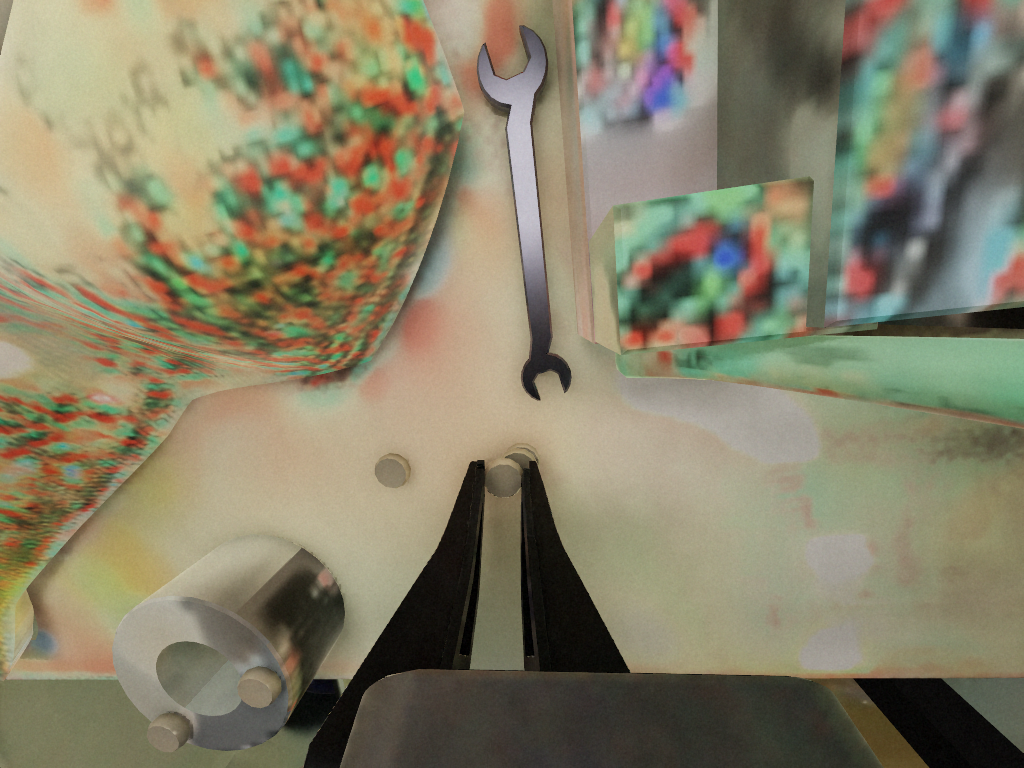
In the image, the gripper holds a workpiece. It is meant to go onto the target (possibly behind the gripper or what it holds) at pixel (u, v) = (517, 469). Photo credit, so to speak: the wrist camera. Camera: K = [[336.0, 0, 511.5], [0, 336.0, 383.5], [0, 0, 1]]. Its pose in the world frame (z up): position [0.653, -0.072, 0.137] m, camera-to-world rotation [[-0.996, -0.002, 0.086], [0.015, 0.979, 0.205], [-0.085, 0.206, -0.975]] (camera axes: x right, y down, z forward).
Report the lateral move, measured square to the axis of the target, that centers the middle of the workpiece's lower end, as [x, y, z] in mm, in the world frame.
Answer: [-5.5, -1.3, 0.0]
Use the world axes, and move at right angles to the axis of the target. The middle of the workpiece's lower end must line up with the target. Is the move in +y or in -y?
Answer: -y
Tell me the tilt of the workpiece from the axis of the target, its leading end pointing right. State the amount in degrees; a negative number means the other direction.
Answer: -5
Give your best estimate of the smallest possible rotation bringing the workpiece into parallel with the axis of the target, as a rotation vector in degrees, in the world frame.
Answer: [1, 5, 0]
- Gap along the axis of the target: 3.0 mm
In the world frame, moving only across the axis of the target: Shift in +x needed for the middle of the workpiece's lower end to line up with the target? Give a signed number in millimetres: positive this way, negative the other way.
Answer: -5.5
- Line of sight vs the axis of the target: 26°
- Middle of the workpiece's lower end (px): (503, 475)
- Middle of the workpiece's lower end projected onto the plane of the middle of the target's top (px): (504, 472)
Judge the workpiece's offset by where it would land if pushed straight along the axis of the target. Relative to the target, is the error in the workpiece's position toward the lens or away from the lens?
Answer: Away from the lens
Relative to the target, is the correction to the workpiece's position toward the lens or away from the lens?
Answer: Toward the lens
